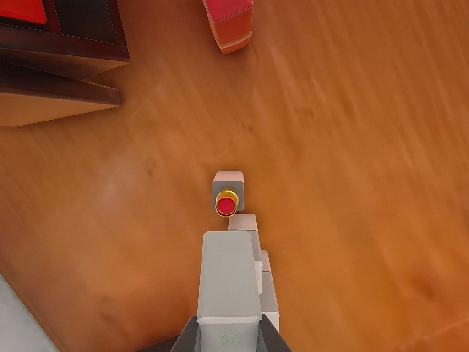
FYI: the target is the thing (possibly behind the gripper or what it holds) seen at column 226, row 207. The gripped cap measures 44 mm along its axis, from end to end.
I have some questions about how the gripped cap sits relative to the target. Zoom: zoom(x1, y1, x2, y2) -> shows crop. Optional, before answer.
zoom(120, 142, 330, 352)
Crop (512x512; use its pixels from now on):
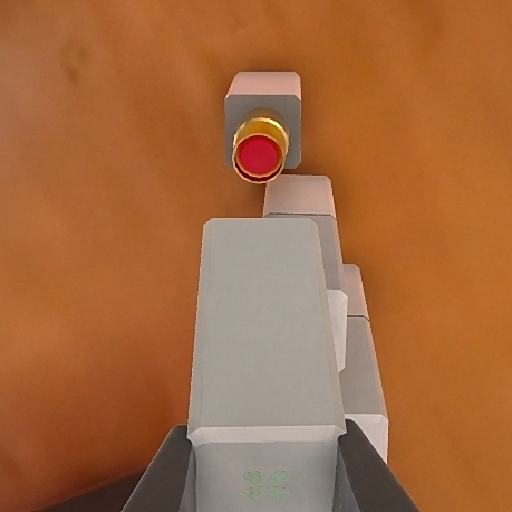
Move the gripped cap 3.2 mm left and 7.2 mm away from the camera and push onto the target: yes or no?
No. That move goes the wrong way. Swing the gripped cap's back end 6° left and 16° toward the camera, pivoting on its leading end. Shift the gripped cap 3.2 mm left and 7.2 mm toward the camera. Then guide it straight on.
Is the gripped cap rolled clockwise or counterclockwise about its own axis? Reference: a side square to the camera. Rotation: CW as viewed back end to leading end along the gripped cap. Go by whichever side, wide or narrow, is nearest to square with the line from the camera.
clockwise
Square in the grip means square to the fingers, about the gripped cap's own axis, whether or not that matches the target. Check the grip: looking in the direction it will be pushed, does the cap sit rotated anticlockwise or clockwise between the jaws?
It sits rotated clockwise between the jaws.
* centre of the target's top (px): (258, 158)
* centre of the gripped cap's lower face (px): (259, 261)
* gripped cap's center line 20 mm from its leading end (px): (262, 345)
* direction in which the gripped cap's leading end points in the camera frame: [-0.04, -0.48, 0.88]
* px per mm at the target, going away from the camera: 3.9
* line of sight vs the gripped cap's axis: 43°
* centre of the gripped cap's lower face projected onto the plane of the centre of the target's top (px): (267, 187)
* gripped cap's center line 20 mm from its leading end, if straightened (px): (253, 317)
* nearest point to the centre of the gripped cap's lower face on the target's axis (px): (247, 224)
